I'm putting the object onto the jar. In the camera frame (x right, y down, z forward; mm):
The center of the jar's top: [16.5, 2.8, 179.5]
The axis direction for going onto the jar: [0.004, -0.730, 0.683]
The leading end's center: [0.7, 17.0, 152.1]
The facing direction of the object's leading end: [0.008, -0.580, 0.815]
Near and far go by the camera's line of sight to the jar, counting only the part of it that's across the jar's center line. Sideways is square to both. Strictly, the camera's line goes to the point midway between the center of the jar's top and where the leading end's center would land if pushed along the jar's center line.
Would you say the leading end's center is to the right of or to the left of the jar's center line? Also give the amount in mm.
15.0 mm left
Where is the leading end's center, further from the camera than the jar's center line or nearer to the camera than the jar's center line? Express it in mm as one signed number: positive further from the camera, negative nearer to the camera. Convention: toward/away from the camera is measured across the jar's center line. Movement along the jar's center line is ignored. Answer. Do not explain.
-11.3
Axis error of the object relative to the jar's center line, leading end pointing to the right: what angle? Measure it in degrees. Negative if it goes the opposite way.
-1
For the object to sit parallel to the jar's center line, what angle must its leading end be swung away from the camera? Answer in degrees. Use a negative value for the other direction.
-11
